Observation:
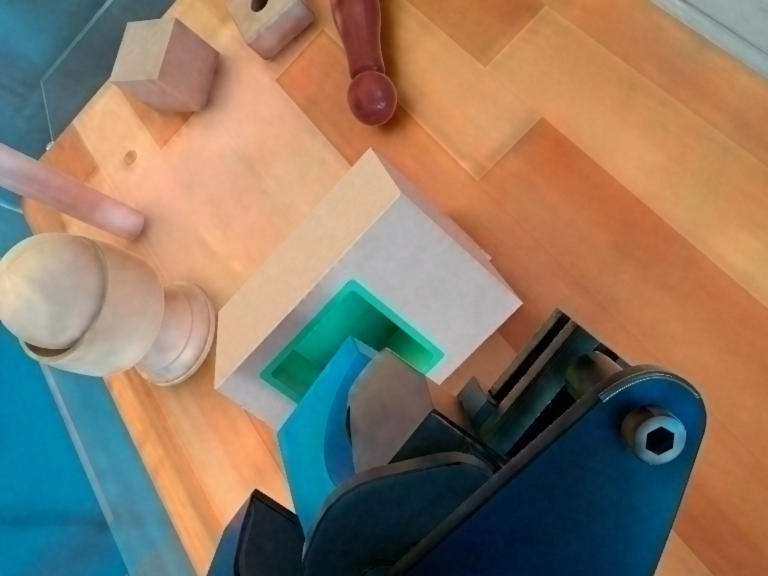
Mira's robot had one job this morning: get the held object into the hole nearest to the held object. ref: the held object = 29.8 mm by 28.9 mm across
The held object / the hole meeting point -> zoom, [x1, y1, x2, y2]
[200, 240, 500, 540]
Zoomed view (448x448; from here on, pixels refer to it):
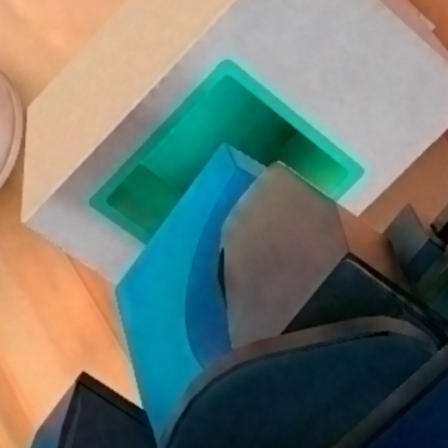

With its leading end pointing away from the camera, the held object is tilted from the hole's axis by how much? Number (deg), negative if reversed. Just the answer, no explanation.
1

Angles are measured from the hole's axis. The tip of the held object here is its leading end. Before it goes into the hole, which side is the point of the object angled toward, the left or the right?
It's angled toward the left.

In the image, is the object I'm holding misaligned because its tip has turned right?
No

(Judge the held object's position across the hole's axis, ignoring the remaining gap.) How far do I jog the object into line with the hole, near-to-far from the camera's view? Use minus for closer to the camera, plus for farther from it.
-3 mm

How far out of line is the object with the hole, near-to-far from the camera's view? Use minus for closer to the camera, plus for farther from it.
+3 mm

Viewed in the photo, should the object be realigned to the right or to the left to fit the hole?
Right

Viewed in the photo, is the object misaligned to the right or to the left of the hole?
Left

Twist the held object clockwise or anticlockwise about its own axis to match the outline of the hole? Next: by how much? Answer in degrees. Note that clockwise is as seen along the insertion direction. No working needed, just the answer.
clockwise, 6°

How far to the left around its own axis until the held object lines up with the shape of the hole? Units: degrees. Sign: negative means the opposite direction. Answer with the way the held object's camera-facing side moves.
-6

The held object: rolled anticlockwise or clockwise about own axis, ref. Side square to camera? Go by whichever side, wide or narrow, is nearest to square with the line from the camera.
anticlockwise

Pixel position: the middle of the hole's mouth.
(229, 186)

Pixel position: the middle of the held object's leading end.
(239, 255)

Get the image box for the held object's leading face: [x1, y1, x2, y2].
[110, 139, 362, 361]

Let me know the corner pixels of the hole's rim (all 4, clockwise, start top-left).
(227, 72), (351, 172), (231, 291), (103, 201)

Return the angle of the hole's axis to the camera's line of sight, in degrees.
30°

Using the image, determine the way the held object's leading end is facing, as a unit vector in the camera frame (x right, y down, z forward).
[-0.25, -0.35, 0.90]

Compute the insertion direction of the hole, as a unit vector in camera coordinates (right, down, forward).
[-0.17, -0.40, 0.90]

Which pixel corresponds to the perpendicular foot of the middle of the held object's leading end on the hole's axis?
(243, 238)

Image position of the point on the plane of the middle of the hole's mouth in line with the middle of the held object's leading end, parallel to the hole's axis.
(225, 202)

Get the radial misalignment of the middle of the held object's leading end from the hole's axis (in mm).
3 mm
